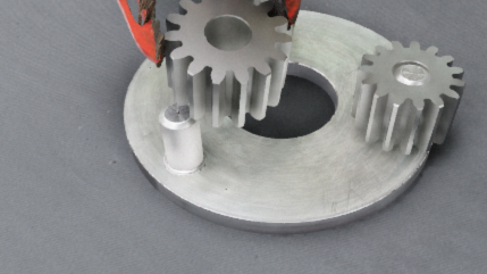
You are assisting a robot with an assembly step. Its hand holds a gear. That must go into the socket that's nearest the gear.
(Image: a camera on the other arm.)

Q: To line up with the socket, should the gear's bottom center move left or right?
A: right
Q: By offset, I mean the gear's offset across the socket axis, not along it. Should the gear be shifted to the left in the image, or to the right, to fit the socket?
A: It should be shifted to the right.
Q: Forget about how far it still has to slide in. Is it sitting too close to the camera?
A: Yes
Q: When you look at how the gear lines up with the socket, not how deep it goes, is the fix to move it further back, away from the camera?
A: Yes
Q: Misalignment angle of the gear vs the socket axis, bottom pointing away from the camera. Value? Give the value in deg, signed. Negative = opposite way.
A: 12
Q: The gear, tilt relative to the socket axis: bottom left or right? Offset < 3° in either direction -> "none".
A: left
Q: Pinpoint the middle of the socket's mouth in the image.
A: (280, 97)
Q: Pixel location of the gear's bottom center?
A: (226, 80)
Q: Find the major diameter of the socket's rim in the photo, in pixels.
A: 114 px
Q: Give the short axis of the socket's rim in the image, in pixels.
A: 77 px
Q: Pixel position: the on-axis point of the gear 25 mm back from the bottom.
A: (228, 32)
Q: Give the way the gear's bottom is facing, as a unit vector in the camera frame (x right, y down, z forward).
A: [-0.10, 0.46, 0.88]
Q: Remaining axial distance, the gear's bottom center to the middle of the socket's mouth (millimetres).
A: 32 mm
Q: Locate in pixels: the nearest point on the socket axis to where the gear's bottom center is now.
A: (282, 36)
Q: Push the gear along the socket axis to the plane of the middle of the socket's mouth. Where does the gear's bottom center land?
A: (230, 141)
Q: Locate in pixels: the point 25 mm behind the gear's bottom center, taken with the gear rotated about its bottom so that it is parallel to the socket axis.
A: (222, 22)
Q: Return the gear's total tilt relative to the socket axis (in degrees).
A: 13°
